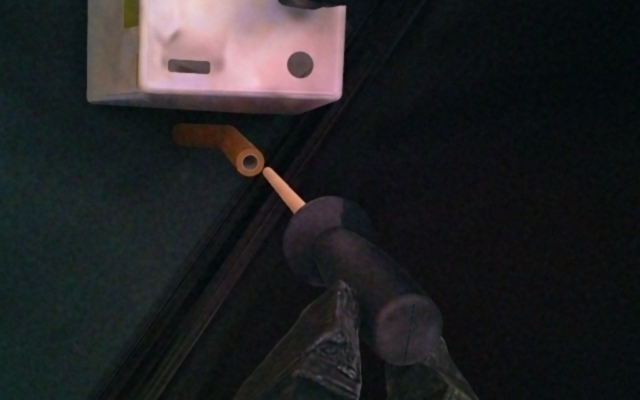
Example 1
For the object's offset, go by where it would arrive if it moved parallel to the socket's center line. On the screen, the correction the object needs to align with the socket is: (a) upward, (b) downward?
(a) upward

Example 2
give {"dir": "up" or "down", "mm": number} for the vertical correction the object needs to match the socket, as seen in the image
{"dir": "up", "mm": 1}

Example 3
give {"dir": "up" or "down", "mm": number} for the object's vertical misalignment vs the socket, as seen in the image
{"dir": "down", "mm": 1}

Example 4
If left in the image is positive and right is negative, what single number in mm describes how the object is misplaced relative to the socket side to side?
-4 mm

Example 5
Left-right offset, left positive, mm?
-4 mm
